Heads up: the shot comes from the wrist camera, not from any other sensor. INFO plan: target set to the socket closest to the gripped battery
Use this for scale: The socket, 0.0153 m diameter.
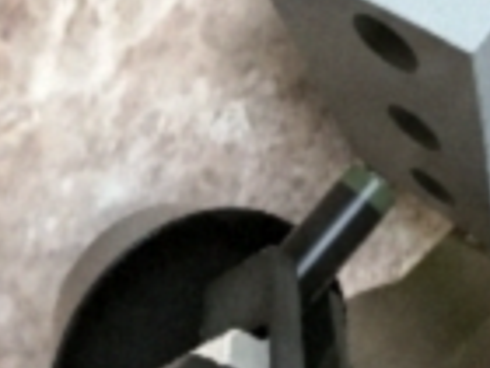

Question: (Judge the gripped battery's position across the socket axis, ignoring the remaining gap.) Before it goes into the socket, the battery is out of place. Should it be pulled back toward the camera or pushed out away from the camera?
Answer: Pulled back
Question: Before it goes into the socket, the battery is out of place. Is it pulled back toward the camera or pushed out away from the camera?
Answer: Pushed out
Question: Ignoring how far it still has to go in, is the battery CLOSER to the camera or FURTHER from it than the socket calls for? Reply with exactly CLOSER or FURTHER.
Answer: FURTHER
